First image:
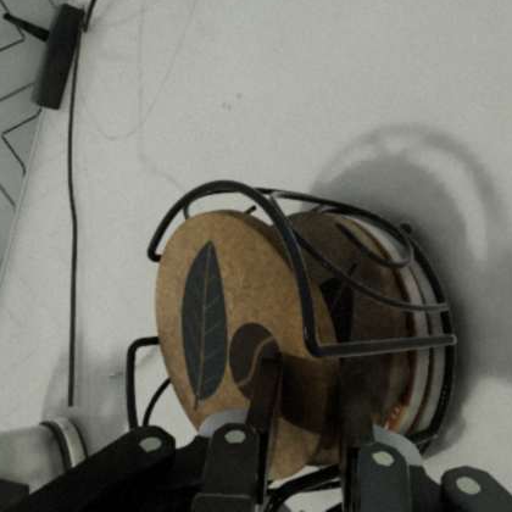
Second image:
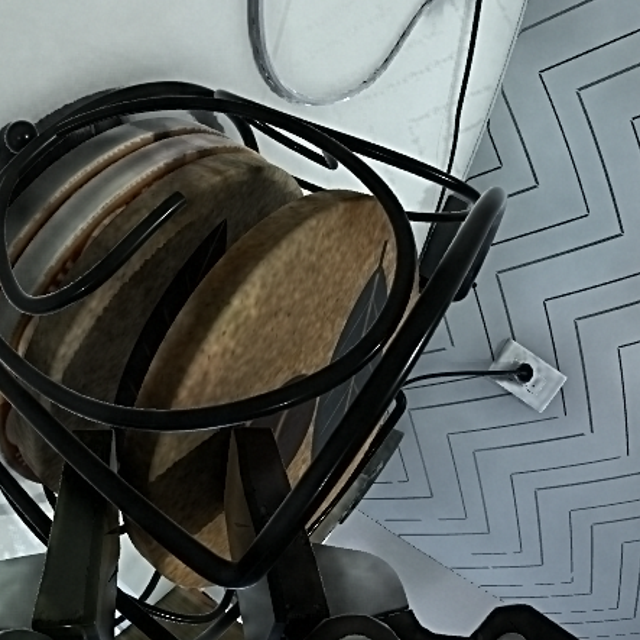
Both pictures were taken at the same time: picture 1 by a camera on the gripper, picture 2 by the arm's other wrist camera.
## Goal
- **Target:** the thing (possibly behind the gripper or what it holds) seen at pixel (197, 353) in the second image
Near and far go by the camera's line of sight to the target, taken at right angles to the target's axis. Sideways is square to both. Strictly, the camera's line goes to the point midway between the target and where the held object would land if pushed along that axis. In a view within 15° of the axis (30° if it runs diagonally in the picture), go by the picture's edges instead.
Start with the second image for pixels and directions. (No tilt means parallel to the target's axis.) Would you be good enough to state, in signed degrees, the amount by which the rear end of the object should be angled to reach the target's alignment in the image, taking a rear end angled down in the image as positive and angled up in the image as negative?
+4.9°
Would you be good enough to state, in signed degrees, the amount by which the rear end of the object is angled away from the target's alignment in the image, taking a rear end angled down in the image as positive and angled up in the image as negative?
-4.9°
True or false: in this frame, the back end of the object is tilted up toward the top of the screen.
True
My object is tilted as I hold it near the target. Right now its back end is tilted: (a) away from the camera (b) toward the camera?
b
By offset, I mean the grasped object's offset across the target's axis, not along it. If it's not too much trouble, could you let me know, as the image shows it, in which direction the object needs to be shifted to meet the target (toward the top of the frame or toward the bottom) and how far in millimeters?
Toward the bottom of the frame, 4.3 mm
